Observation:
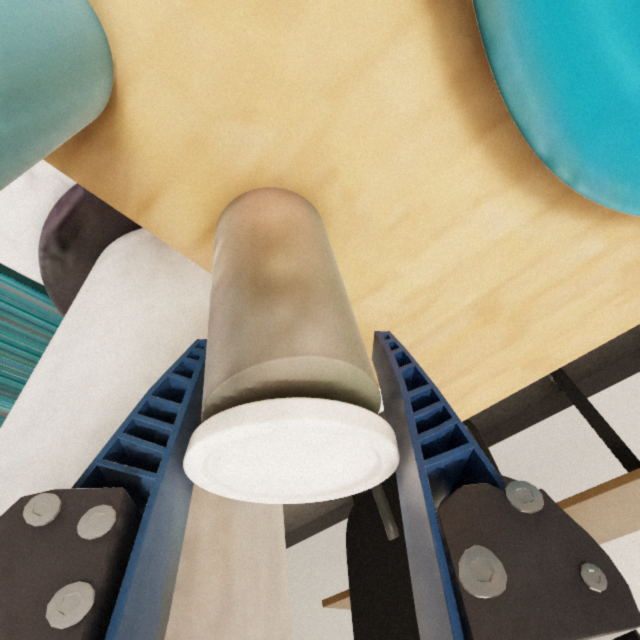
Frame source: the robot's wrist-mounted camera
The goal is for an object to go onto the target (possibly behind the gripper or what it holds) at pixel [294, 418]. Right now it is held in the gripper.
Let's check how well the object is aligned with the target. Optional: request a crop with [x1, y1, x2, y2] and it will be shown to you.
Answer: [140, 240, 480, 580]
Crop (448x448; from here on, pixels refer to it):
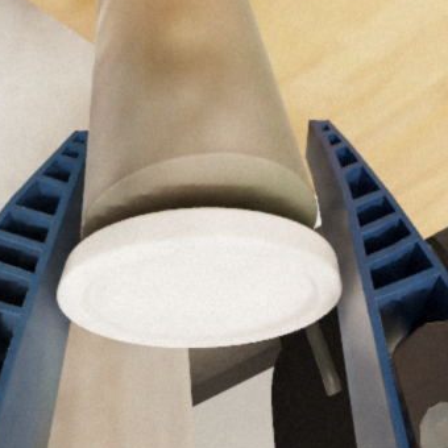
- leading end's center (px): (202,273)
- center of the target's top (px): (204,235)
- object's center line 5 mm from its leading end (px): (202,306)
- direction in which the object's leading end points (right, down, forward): [-0.04, -0.74, 0.67]
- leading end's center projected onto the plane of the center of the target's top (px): (199,243)
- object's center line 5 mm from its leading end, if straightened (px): (206,304)
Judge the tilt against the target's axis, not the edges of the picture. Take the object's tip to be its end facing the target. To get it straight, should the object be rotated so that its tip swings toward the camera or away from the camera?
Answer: Away from the camera
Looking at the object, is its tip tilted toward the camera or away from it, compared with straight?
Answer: toward
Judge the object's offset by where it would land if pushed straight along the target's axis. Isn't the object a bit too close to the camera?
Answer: No
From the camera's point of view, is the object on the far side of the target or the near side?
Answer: The far side
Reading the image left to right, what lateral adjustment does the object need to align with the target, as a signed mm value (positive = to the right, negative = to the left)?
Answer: +1.0 mm
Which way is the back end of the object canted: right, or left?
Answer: It's canted left.
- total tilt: 9.3°
